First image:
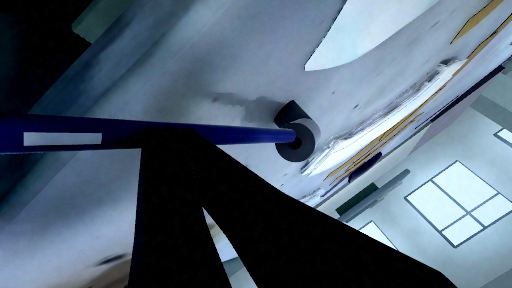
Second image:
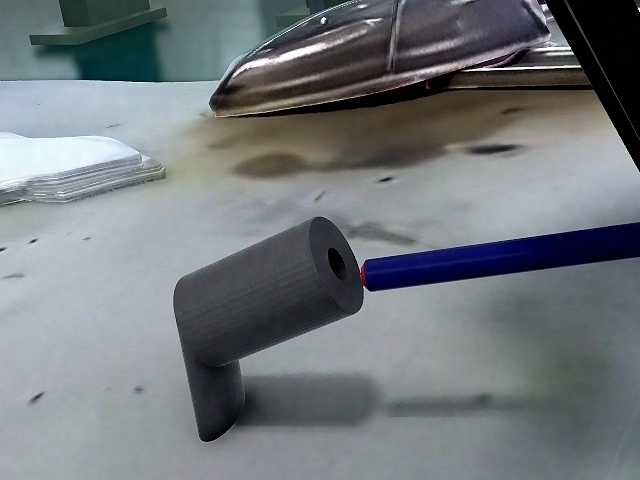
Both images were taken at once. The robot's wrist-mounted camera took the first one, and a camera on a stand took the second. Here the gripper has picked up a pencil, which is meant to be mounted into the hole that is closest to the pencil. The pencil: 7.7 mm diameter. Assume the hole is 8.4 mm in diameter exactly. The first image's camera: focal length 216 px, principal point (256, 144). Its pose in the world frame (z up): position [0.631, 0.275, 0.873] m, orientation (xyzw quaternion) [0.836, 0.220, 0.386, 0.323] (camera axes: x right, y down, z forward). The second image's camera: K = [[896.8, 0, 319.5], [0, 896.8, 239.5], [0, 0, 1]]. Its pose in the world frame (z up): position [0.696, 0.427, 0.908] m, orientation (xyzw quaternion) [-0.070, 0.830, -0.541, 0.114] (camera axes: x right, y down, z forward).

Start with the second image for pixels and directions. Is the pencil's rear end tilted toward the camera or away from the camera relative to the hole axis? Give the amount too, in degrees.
away, 12 degrees
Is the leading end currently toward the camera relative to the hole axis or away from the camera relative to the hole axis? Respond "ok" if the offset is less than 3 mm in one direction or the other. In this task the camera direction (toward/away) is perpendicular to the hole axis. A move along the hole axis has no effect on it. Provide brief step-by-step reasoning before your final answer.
The second image: leading end at (360, 276), hole at (337, 264)
The first image: leading end at (291, 135), hole at (294, 142)
Let g be the gap along the axis, d the offset away from the second image's camera, and s the offset downward in the second image
s ≈ 4.8 mm
In the second image it looks 3.8 mm out along the axis: 0.92 g + 0.39 d = 3.8
In the first image it looks -1.7 mm out along the axis: 0.25 g + 0.94 d - 0.24 s = -1.7
Solving: g = 4.9 mm, d = -1.9 mm
=> ok
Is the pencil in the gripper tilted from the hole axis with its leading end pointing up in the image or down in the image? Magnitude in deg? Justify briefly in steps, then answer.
Leading end at (360, 276)
50 mm back along its center line: (582, 247)
If it were straight, that would be at (565, 192)
The difference has a component of 58.8 px down in the image
At about 4.66 px/mm, that's 58.8 / 4.66 = 12.6 mm
Its rear end leans asin(12.6 / 50) = 15° that way, so its leading end points up in the image
=> up, 15 degrees
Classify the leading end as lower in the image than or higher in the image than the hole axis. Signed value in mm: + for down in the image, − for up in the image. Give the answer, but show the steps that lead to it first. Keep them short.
Leading end at (360, 276), hole at (337, 264)
Gap along the axis ≈ 5.0 mm
Pushed straight in, it lands at (342, 284)
Its miss has a component of 20.5 px down in the image
Scale that way ≈ 4.25 px/mm
Offset = 20.5 / 4.25 = 4.8 mm
=> 4.8
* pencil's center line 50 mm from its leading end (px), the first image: (231, 135)
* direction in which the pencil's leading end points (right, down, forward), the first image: [0.62, -0.03, 0.79]
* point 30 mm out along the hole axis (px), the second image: (451, 216)
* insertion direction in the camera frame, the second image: [-0.84, 0.37, 0.40]
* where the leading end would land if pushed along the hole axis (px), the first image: (293, 134)
